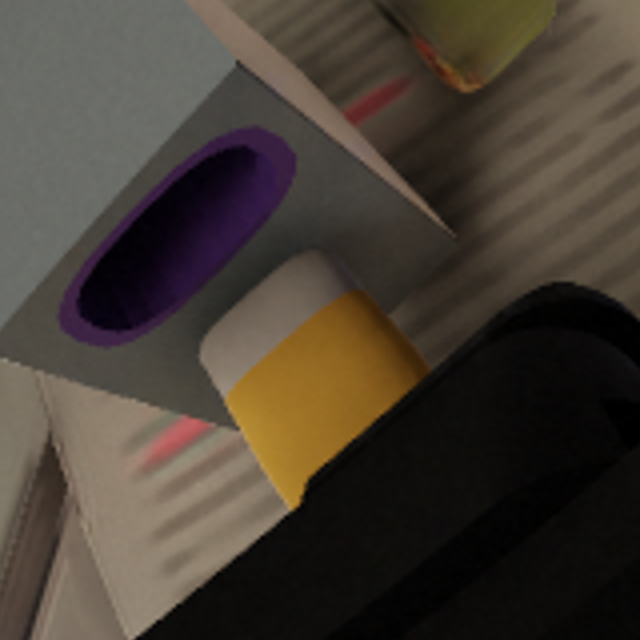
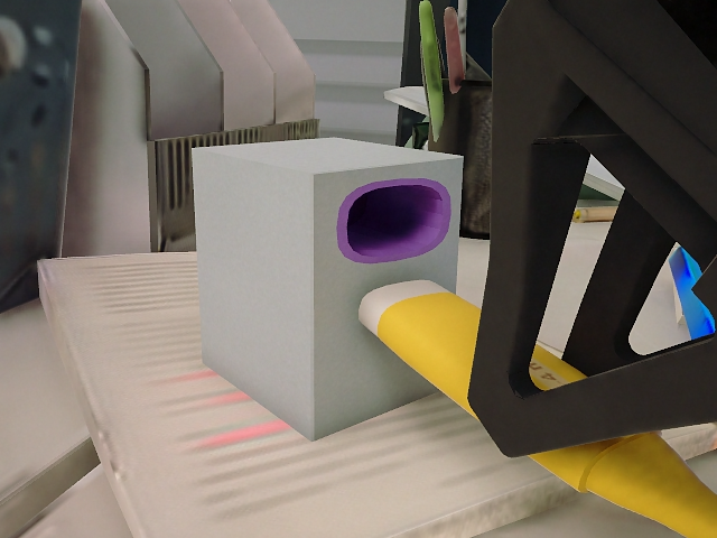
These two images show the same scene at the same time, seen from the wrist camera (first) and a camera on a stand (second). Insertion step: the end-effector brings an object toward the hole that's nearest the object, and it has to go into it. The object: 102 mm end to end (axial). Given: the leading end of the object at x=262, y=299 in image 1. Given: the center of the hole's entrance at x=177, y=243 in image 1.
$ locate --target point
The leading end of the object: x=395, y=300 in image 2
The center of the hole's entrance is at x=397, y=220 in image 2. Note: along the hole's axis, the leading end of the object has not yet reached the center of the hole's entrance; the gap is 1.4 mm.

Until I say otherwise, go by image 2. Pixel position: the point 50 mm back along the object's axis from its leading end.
x=545, y=406
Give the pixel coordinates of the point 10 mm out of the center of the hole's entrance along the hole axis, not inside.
x=426, y=227
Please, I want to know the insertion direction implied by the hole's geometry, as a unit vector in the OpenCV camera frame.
[-0.65, -0.22, 0.73]
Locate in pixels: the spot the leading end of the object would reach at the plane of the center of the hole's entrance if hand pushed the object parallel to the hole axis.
x=392, y=298
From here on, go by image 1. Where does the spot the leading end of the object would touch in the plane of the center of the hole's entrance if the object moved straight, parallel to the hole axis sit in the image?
x=257, y=292
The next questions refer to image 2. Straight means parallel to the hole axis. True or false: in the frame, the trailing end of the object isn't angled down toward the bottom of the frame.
False
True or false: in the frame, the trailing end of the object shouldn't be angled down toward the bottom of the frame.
True
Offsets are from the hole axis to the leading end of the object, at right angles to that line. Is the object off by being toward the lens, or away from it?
Away from the lens, 6.5 mm.
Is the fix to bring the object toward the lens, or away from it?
Toward the lens, 6.5 mm.
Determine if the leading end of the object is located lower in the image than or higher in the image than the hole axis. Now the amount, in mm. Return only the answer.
Lower, 19.2 mm
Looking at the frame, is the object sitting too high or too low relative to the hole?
Too low
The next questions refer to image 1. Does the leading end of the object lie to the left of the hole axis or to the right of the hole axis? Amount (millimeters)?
Right, 5.3 mm
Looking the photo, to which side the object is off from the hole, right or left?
Right
